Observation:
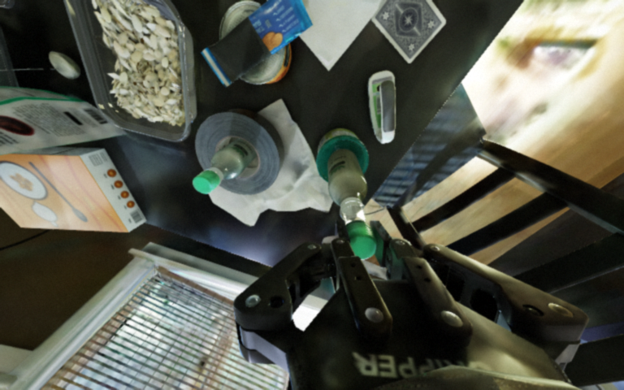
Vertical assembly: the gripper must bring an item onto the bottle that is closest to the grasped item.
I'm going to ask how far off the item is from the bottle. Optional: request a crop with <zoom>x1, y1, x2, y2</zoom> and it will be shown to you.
<zoom>310, 200, 410, 300</zoom>
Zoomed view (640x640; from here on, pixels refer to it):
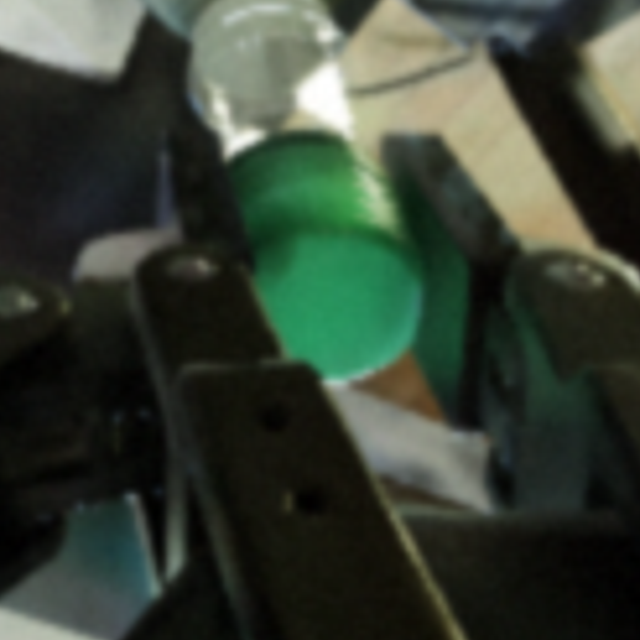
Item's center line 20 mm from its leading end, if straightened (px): (321, 317)
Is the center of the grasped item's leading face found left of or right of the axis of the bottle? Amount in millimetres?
Right, 0.1 mm
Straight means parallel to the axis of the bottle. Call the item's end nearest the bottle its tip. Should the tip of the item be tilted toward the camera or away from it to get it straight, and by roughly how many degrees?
Toward the camera, 5°
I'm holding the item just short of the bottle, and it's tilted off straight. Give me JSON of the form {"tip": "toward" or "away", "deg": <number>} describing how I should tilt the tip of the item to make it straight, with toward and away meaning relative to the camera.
{"tip": "toward", "deg": 5}
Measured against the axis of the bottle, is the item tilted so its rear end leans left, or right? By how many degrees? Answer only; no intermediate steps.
Right, 2 degrees
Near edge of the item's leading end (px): (281, 130)
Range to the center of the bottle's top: 17.9 cm
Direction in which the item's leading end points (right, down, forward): [0.06, -0.43, 0.90]
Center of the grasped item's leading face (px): (297, 206)
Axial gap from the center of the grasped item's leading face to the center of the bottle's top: 10.1 mm
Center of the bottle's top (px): (287, 158)
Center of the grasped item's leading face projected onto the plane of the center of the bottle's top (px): (287, 158)
